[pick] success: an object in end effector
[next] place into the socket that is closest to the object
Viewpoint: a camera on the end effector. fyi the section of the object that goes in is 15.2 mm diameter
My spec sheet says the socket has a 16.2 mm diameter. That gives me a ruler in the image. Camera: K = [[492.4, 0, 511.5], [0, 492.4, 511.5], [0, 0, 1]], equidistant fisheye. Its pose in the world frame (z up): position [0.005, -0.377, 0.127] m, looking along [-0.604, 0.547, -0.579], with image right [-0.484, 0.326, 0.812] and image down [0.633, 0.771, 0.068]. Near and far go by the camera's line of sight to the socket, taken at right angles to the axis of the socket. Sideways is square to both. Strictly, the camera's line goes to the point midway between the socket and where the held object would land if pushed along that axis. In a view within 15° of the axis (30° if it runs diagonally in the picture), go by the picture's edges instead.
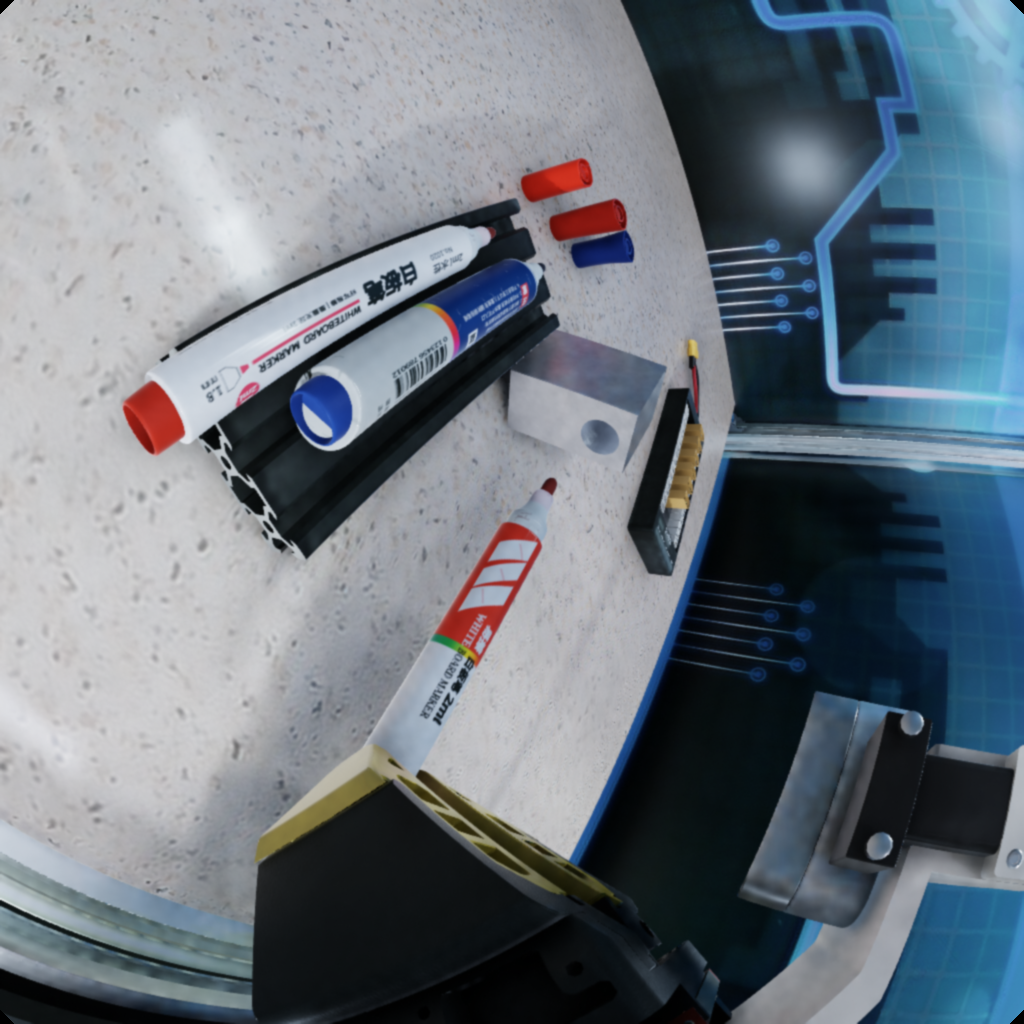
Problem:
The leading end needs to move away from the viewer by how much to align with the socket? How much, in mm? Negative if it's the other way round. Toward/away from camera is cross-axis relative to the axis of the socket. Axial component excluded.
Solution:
1.3
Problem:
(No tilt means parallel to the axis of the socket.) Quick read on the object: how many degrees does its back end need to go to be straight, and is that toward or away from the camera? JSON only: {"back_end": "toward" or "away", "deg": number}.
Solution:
{"back_end": "toward", "deg": 7}
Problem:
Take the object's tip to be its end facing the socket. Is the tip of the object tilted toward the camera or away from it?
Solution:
toward
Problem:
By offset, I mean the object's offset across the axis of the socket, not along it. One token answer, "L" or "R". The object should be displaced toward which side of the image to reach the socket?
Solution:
R
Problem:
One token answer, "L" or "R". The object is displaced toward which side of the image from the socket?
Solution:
L
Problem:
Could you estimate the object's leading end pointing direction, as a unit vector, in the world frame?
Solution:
[-0.99, -0.15, 0.02]
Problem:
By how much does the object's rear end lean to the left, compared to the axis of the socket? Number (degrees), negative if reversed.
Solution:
-5
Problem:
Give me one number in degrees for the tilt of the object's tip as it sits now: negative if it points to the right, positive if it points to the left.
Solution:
+5°
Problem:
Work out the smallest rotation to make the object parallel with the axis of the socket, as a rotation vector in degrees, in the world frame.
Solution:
[0, -1, -8]
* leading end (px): (553, 478)
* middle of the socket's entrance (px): (599, 437)
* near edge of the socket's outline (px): (609, 424)
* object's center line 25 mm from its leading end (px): (522, 534)
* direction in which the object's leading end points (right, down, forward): [0.45, -0.74, 0.50]
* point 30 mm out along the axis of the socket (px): (568, 482)
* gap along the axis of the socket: 33.8 mm
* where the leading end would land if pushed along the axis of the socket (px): (590, 428)
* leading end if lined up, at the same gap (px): (564, 489)
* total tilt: 9°
